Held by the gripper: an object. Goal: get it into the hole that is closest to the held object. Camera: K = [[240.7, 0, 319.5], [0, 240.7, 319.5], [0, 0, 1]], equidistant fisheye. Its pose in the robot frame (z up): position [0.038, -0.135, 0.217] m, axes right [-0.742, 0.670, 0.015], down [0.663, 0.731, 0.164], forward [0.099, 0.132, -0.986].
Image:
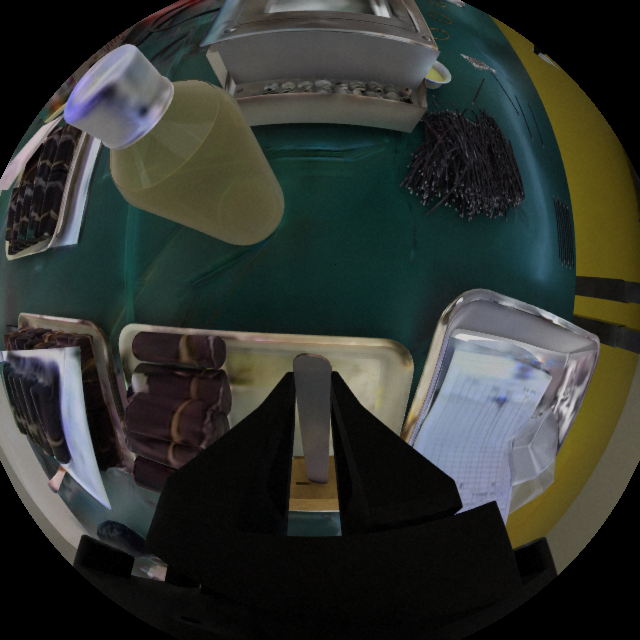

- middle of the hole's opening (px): [306, 483]
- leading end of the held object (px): [317, 482]
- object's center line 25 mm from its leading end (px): [317, 472]
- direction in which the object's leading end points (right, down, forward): [0.01, 0.86, 0.52]
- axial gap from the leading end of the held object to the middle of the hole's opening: 1 mm
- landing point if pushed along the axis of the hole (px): [317, 483]

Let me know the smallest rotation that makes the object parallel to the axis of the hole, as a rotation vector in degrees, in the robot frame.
[4, -4, 0]

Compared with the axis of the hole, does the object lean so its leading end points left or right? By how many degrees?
0 degrees

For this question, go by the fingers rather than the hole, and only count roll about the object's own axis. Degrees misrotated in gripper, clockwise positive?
+13°

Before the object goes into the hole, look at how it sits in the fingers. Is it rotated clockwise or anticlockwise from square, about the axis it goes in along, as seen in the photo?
It's rotated clockwise from square.

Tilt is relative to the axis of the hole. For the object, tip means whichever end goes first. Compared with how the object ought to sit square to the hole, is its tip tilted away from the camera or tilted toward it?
Away from the camera

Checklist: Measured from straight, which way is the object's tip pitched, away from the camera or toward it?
The tip is pitched 6° away from the camera.

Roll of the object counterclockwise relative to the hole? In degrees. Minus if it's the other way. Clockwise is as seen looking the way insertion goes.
-12

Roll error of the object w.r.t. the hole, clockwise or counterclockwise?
clockwise
